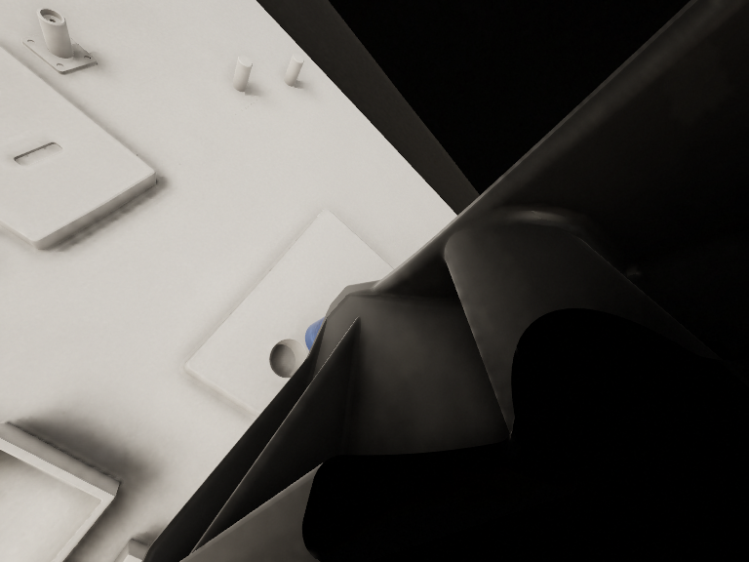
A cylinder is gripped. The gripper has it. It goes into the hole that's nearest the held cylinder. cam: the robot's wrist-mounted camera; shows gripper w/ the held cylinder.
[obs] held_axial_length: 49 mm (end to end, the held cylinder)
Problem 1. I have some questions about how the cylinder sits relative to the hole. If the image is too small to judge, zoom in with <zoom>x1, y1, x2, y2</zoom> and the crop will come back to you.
<zoom>240, 260, 370, 390</zoom>
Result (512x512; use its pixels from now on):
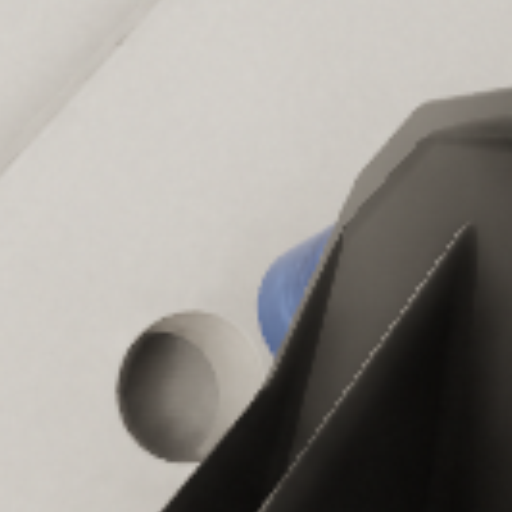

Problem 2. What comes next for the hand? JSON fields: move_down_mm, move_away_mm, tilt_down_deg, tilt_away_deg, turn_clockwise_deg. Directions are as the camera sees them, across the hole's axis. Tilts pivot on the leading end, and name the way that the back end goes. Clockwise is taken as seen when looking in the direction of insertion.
{"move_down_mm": 2.3, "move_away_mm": -11.3, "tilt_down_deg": 1, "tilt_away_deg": 1, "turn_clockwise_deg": 0}
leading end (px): (321, 313)
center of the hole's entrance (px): (192, 385)
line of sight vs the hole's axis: 19°
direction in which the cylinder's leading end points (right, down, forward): [-0.54, 0.33, 0.77]
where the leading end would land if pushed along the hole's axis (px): (274, 332)
